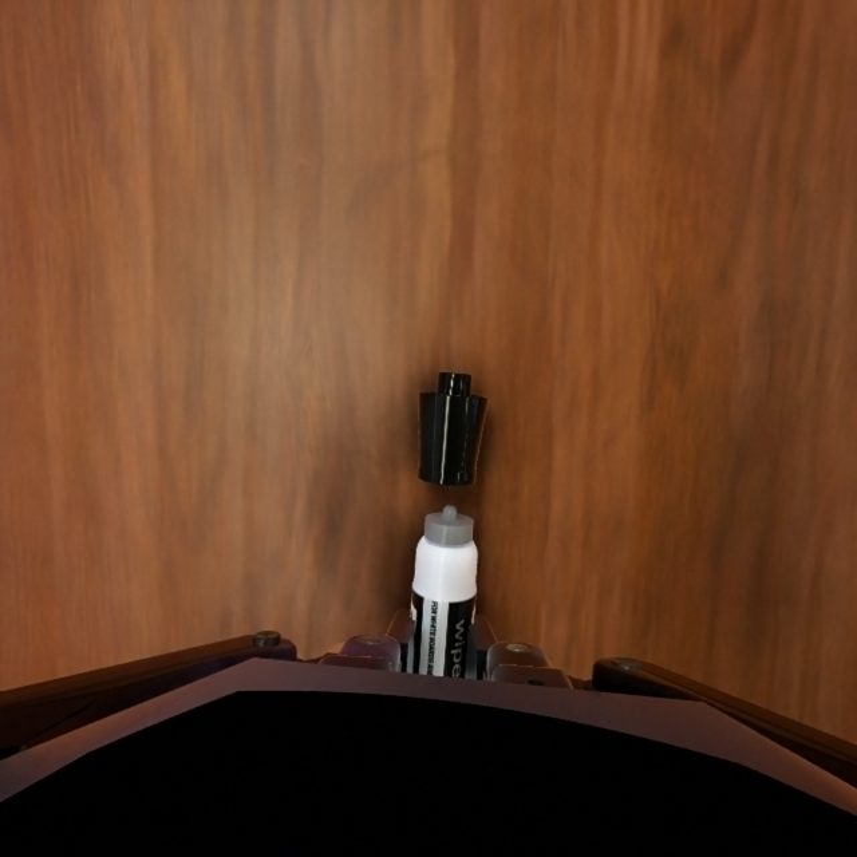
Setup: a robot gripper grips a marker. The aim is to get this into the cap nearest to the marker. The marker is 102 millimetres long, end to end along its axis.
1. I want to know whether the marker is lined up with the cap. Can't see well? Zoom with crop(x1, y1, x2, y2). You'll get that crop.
crop(320, 380, 580, 640)
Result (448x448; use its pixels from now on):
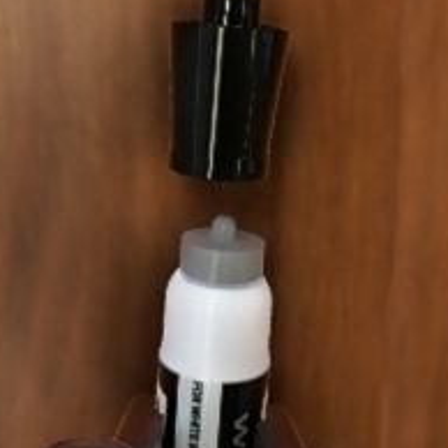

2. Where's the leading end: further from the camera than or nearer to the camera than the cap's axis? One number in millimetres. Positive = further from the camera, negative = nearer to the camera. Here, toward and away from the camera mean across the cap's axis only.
-0.3

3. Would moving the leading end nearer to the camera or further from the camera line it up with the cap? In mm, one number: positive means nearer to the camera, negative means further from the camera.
-0.3

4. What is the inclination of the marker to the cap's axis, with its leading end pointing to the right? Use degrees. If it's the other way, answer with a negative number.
-1
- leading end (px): [224, 215]
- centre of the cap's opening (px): [217, 171]
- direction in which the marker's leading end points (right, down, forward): [0.07, -0.99, -0.10]
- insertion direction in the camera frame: [0.08, -0.99, -0.10]
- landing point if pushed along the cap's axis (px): [228, 172]
